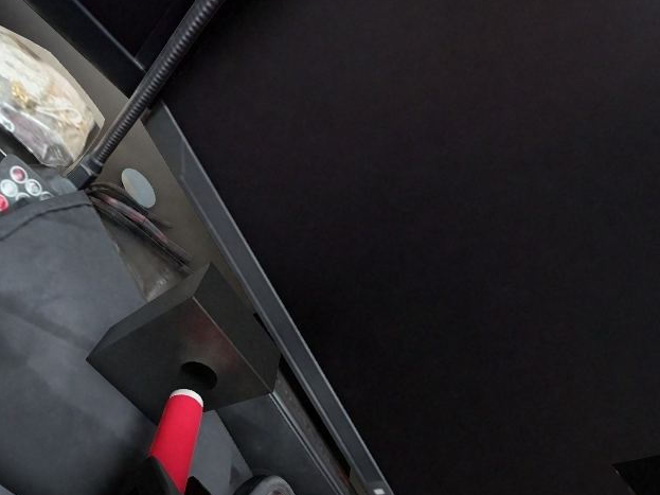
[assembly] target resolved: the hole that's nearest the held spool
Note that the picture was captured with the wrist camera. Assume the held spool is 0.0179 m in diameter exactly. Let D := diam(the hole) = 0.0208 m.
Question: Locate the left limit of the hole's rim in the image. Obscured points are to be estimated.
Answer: (179,368)
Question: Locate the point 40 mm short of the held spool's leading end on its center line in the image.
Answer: (167,468)
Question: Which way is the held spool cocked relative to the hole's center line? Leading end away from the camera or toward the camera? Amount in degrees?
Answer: away, 8 degrees
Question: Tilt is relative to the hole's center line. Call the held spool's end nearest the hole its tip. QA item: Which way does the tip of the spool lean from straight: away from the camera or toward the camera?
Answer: The tip leans 8° away from the camera.
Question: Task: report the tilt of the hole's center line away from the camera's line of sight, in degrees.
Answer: 48 degrees
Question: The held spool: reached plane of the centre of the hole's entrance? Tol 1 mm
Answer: no
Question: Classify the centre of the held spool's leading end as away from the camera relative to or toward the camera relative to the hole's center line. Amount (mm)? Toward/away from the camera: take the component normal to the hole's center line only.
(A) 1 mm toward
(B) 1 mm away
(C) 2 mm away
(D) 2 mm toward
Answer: C
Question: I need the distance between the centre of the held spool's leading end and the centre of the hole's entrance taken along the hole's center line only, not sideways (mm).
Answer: 16 mm
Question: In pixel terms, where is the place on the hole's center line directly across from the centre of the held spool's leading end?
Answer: (188,399)
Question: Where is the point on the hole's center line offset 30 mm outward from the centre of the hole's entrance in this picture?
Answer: (179,421)
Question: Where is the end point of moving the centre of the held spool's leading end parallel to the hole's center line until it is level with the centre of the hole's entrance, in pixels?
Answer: (195,378)
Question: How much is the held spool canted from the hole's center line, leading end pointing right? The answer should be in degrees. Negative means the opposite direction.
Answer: -5
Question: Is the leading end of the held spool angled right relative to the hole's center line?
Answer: no
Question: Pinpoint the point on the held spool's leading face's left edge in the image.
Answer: (170,395)
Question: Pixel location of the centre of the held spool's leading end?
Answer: (186,401)
